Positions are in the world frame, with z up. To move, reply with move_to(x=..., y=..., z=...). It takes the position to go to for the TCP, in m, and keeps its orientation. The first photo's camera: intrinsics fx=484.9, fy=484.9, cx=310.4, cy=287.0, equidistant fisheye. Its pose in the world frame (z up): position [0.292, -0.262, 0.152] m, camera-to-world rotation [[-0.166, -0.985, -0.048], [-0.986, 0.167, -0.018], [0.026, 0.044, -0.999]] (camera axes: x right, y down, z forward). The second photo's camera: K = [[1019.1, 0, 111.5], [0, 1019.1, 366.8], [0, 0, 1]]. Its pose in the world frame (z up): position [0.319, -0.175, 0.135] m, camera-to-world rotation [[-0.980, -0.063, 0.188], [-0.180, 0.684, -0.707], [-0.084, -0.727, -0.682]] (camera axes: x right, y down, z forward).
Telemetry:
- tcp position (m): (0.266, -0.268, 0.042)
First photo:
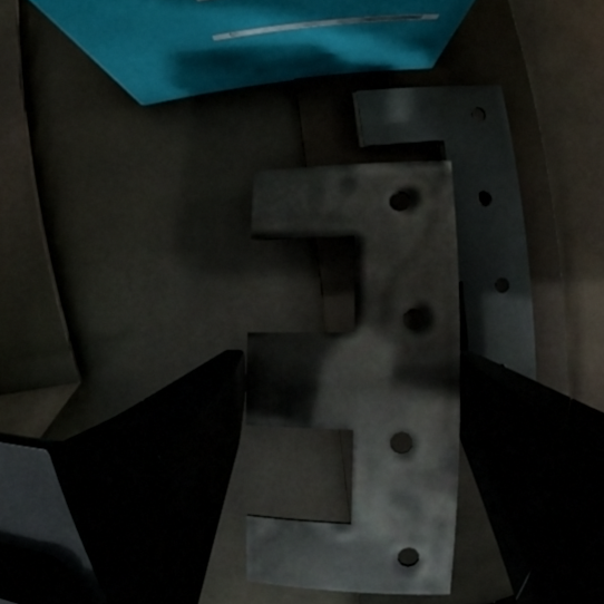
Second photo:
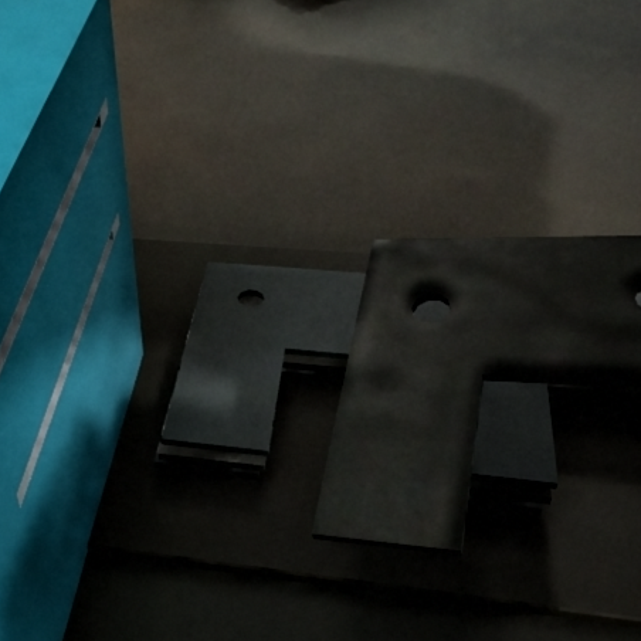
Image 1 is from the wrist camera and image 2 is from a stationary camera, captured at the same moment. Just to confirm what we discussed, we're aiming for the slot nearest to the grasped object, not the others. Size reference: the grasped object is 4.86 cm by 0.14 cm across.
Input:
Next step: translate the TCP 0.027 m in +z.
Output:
move_to(x=0.266, y=-0.268, z=0.069)
